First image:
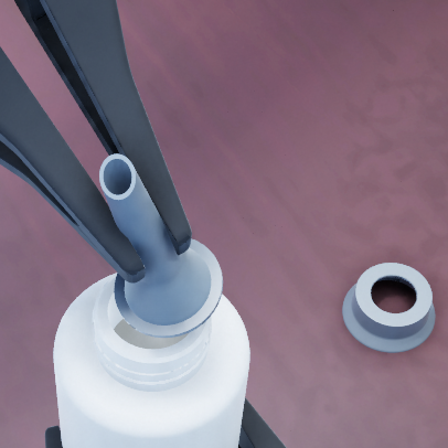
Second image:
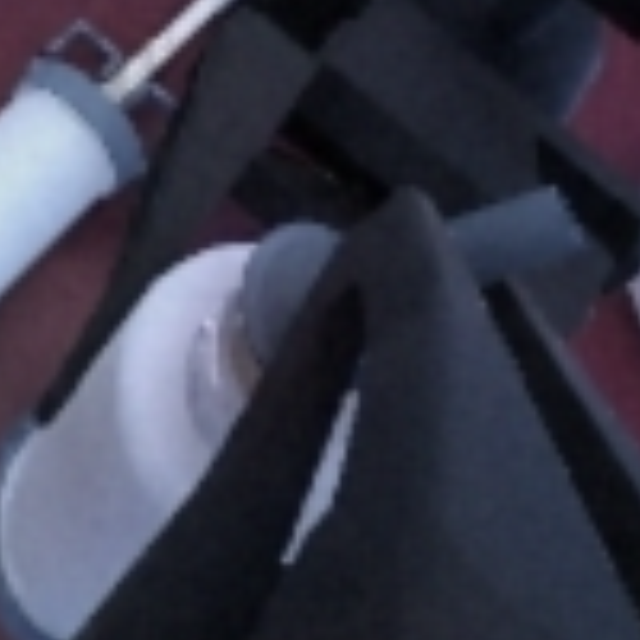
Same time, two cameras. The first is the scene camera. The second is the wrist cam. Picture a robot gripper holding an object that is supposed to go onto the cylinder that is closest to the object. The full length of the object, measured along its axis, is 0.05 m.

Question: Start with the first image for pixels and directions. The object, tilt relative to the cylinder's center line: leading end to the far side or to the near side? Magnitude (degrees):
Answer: 9° to the far side

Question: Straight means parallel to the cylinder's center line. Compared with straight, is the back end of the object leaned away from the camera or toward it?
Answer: Toward the camera

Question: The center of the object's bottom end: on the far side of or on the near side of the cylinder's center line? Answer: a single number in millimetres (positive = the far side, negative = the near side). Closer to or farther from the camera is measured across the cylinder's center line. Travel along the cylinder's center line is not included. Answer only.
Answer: -0.6

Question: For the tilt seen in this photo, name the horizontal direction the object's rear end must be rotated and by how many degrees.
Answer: Right, 12°

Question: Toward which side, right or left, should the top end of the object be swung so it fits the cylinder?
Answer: right
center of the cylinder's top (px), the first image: x=152, y=310
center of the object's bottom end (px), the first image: x=168, y=287
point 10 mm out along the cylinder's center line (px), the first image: x=152, y=284
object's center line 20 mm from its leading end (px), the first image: x=148, y=244
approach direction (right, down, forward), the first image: [0.03, 0.51, 0.86]
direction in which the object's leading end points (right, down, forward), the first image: [0.23, 0.37, 0.90]
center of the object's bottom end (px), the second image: x=311, y=310
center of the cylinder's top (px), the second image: x=296, y=356
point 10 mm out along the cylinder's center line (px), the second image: x=323, y=335
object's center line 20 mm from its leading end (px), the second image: x=405, y=275
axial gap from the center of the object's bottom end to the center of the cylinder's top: 9.9 mm
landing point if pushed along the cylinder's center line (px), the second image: x=286, y=332
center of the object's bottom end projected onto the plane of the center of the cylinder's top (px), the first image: x=168, y=312
